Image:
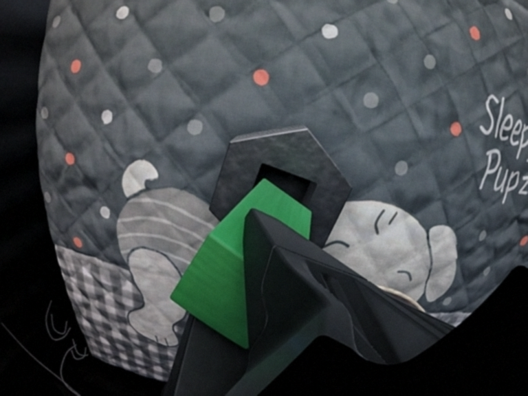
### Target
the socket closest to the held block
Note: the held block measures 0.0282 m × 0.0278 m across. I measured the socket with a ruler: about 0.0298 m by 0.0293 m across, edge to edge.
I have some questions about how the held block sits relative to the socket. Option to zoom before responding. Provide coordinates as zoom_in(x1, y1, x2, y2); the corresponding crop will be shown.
zoom_in(130, 100, 400, 370)
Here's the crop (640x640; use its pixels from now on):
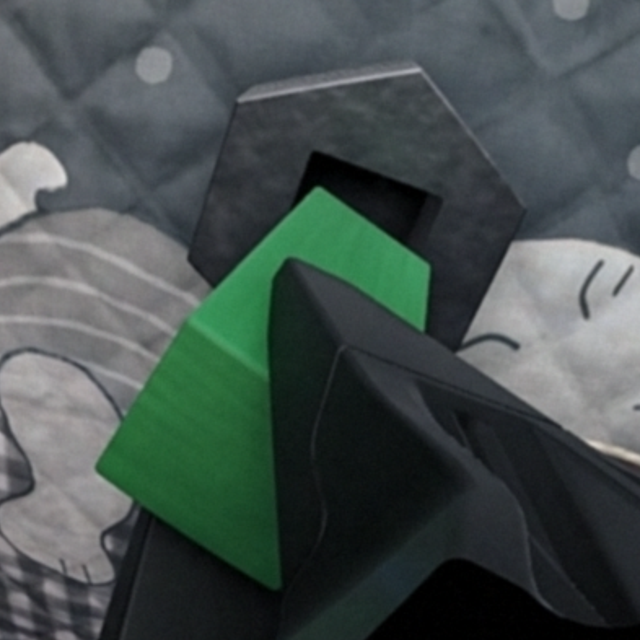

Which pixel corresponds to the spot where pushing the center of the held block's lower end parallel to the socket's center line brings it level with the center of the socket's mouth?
(337, 261)

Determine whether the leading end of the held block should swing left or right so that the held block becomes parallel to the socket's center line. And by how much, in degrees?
8 degrees left

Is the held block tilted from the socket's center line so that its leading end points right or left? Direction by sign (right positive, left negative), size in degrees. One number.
+8

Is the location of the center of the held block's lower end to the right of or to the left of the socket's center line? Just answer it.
Left

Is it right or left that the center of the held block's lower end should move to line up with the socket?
Right

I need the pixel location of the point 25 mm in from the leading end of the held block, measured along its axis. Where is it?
(312, 325)

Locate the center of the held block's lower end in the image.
(336, 277)

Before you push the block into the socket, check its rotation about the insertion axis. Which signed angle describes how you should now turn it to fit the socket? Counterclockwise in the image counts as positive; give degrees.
+14°

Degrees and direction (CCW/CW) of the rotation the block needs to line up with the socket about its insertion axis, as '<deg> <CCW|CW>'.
14 CCW

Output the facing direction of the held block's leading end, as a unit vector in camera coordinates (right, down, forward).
[0.20, -0.27, 0.94]

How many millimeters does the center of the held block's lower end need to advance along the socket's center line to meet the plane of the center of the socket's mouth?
8.2 mm

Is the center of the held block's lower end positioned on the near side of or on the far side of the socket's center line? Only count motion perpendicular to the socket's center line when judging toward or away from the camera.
Far side

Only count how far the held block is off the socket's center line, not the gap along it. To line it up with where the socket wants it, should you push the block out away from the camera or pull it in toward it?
Pull in

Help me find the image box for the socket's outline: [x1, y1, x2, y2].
[268, 149, 444, 314]

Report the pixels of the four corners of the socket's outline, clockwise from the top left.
(312, 149), (444, 198), (392, 314), (268, 271)

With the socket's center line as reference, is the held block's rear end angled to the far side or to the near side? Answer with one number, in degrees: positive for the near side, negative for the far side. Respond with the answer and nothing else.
+4

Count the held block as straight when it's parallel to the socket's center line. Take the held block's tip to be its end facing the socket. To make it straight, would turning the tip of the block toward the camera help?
Yes

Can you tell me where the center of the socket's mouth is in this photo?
(354, 235)
